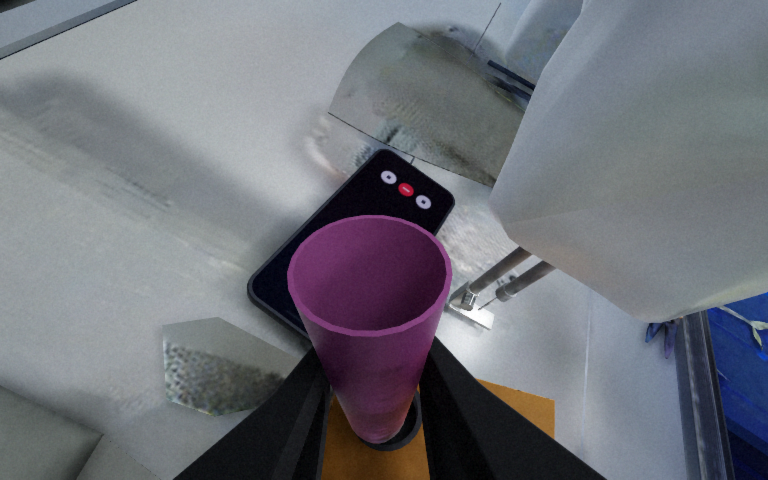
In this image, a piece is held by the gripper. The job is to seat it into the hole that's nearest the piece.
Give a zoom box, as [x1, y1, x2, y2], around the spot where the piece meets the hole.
[270, 260, 490, 480]
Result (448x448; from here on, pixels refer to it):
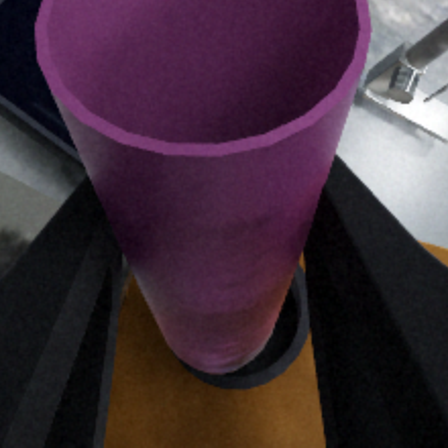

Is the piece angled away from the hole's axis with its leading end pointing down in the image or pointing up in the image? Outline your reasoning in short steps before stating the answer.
Leading end at (218, 324)
50 mm back along its center line: (213, 181)
If it were straight, that would be at (206, 246)
The difference has a component of 66.3 px up in the image
At about 7.32 px/mm, that's 66.3 / 7.32 = 9.1 mm
Its tail end leans asin(9.1 / 50) = 10° that way, so its leading end points down in the image
=> down

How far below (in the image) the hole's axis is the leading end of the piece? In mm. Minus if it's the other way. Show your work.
Leading end at (218, 324), hole at (236, 303)
Gap along the axis ≈ 4.5 mm
Pushed straight in, it lands at (218, 329)
Its miss has a component of 26.4 px down in the image
Scale that way ≈ 5.62 px/mm
Offset = 26.4 / 5.62 = 4.7 mm
=> 4.7

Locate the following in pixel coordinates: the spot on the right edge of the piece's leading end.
(266, 324)

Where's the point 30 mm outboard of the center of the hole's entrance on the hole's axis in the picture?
(234, 260)

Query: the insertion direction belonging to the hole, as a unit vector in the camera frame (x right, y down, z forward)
[0.02, 0.60, 0.80]

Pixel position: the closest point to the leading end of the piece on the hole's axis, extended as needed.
(236, 297)
